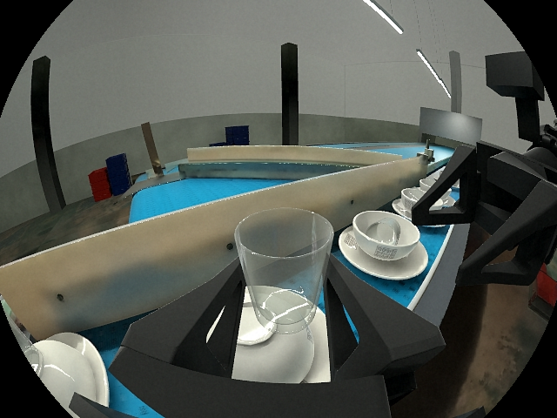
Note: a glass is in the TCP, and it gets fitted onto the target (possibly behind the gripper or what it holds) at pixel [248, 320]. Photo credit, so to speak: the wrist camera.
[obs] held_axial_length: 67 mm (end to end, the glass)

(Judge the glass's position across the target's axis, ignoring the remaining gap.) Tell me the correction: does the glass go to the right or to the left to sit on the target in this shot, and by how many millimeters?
To the left, 27.4 millimeters
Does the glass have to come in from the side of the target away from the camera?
No
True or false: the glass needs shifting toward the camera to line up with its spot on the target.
False
